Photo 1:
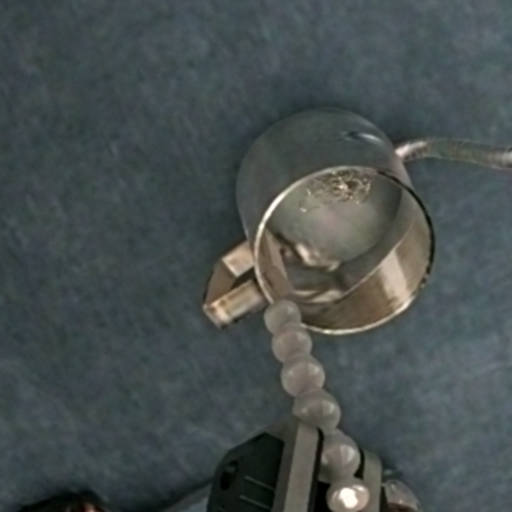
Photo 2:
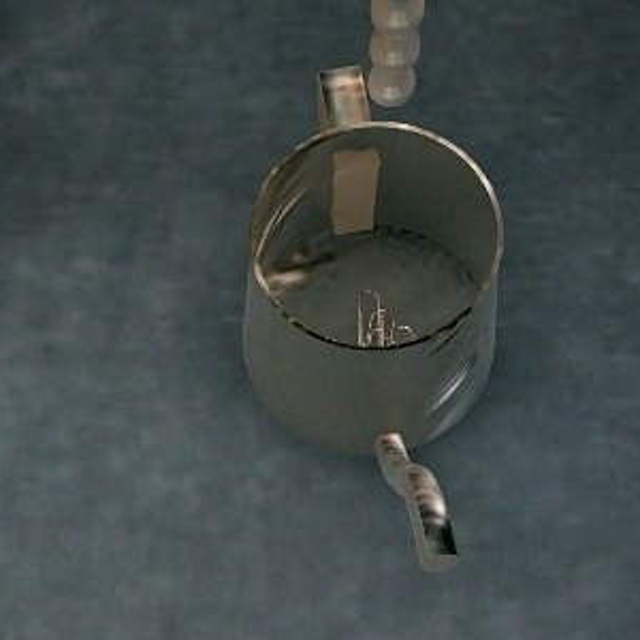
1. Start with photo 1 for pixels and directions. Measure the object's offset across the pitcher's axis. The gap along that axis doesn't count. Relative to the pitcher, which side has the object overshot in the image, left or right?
Left
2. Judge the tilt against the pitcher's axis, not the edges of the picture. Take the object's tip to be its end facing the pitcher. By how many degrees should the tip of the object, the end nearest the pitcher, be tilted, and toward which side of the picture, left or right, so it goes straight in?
6° to the right
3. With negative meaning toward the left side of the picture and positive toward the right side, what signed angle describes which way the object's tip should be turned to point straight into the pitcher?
+6°
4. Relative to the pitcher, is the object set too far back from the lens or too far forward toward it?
Too far back from the lens, 2 mm.
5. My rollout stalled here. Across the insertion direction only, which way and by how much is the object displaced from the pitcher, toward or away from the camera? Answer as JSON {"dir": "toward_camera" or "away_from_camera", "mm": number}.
{"dir": "away_from_camera", "mm": 2}
